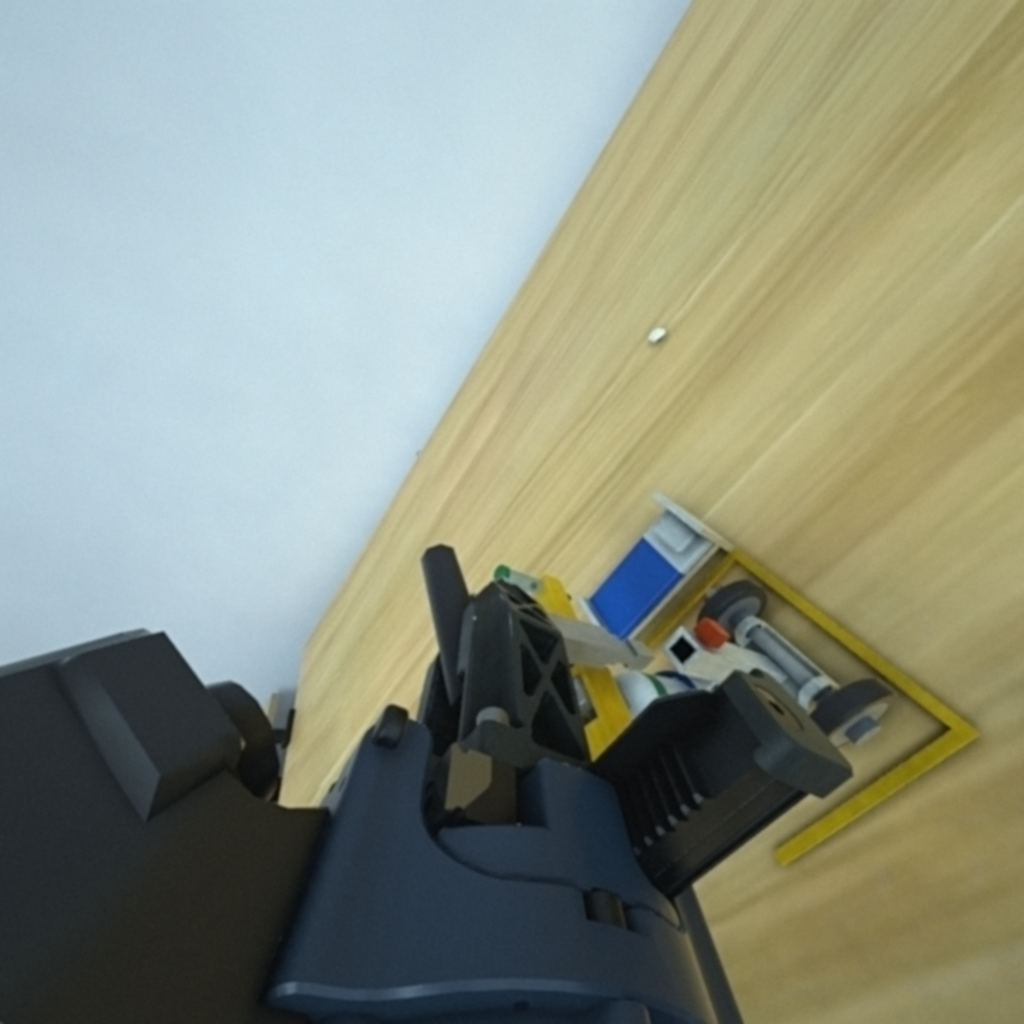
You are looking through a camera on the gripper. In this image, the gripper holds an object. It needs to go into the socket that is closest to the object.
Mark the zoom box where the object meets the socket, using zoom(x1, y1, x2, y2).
zoom(590, 590, 710, 710)
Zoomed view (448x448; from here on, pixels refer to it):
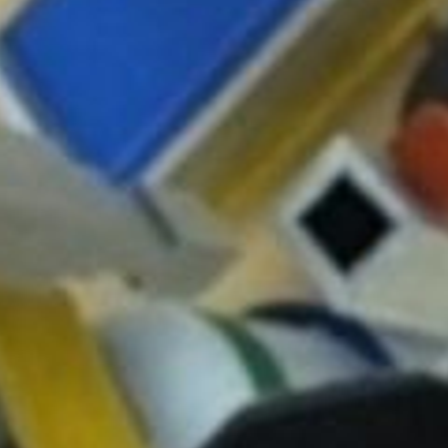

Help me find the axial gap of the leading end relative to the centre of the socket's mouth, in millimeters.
13.1

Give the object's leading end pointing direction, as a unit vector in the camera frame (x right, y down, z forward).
[0.78, 0.33, 0.52]

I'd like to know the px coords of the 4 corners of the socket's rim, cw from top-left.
(338, 161), (395, 226), (339, 284), (284, 217)

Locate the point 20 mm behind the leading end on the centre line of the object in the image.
(108, 228)

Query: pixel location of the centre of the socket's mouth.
(338, 222)

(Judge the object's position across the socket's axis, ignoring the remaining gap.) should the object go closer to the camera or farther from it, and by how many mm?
closer to the camera, 7.9 mm

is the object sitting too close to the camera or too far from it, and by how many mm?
too far from the camera, 7.9 mm

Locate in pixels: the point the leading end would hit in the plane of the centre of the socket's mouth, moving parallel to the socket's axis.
(272, 266)

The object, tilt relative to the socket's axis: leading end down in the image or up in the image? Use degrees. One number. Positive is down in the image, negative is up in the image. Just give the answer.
-1

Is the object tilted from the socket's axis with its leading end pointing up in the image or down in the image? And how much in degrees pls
1° up

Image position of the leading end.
(211, 251)
